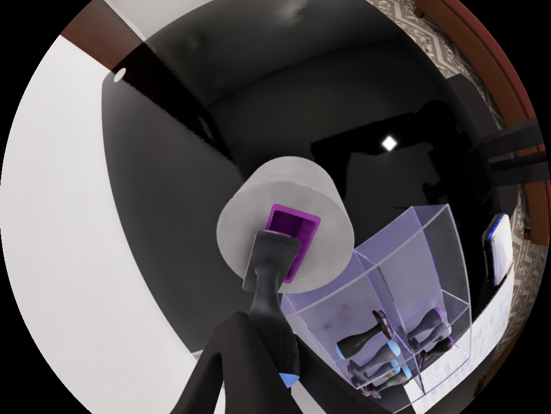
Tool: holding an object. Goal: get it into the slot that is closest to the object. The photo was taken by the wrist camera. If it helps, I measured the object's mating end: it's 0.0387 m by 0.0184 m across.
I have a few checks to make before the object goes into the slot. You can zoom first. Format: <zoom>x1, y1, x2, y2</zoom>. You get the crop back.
<zoom>150, 180, 360, 390</zoom>
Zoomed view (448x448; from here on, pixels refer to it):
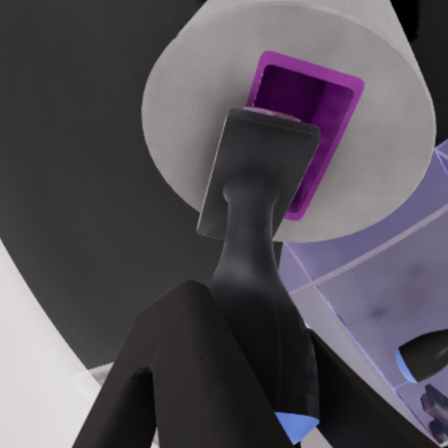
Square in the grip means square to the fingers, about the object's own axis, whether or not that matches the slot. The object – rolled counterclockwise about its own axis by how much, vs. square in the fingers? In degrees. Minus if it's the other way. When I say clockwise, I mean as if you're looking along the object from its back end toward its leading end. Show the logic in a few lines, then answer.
Across its leading end, its midline runs from (226, 160) to (279, 171)
Square in the fingers, that would run from (233, 151) to (271, 179)
So it's rolled about 30° counterclockwise
So: 30
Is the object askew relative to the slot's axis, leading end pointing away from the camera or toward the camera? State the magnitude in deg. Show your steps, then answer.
If it were straight, the object would be seen about 42° from end-on
It's seen about 45° from end-on
Its back end leans 45 - 42 = 3° away from the camera, so its leading end points toward the camera
So: toward, 3 degrees
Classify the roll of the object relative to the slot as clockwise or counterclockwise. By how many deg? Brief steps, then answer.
Across its leading end, its midline runs from (226, 160) to (279, 171)
Matched to the slot, that would run from (226, 160) to (279, 171)
So it's rolled about 0°
So: 0 degrees
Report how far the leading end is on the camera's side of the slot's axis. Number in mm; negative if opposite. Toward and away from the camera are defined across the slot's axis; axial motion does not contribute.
-4.7
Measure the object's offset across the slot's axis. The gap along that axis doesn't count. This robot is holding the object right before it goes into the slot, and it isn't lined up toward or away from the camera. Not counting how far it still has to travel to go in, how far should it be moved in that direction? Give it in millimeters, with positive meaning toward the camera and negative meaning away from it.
+4.7 mm
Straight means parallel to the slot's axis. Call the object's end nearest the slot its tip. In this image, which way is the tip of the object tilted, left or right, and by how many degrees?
Left, 8 degrees
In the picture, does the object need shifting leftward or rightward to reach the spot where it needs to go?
It needs shifting rightward.
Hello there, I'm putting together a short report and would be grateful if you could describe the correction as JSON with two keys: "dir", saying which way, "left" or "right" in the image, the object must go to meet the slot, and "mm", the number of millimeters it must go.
{"dir": "right", "mm": 6.1}
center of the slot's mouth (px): (284, 149)
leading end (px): (253, 165)
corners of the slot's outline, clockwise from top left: (265, 62), (356, 90), (298, 214), (226, 194)
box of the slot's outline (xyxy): [226, 62, 356, 214]
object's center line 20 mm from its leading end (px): (249, 236)
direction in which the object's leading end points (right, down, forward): [0.01, -0.49, 0.87]
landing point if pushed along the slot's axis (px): (254, 158)
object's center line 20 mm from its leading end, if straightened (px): (235, 232)
